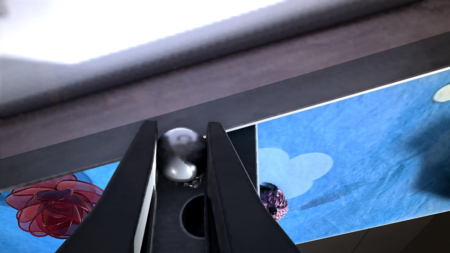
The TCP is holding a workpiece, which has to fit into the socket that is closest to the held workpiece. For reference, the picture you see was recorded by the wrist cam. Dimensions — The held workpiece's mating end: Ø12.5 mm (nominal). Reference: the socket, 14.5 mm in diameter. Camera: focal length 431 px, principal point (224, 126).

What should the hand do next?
Move the workpiece 2.7 mm further from the camera. Then slide it straight in.
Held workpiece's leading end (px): (194, 187)
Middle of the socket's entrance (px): (204, 215)
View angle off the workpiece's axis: 32 degrees
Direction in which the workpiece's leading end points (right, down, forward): [0.14, 0.60, 0.78]
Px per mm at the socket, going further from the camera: 2.8
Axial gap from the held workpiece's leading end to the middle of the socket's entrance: 22.8 mm
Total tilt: 2 degrees
